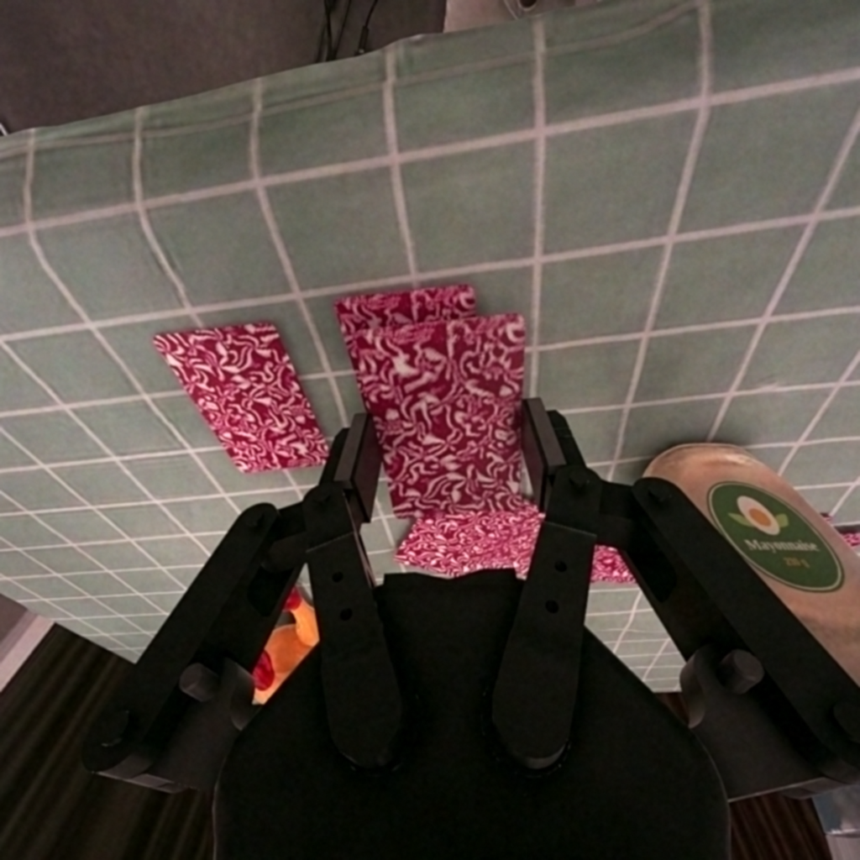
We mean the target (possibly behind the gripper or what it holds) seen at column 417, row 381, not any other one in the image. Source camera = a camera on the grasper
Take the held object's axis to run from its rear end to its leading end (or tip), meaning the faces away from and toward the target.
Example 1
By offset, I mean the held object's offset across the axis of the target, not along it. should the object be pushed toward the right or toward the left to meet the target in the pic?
toward the left

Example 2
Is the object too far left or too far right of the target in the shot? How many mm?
Right, 13 mm

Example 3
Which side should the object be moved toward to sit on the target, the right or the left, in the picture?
left

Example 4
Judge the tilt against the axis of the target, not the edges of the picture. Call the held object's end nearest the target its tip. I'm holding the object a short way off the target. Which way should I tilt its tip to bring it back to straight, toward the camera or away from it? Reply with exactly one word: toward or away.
toward

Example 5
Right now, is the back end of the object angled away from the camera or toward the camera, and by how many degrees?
Toward the camera, 8 degrees

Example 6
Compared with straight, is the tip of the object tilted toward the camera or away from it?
The tip is tilted 8° away from the camera.

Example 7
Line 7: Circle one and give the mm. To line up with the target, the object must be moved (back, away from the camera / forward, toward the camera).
Back, away from the camera, 2 mm

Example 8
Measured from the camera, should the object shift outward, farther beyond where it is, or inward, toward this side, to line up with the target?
Outward
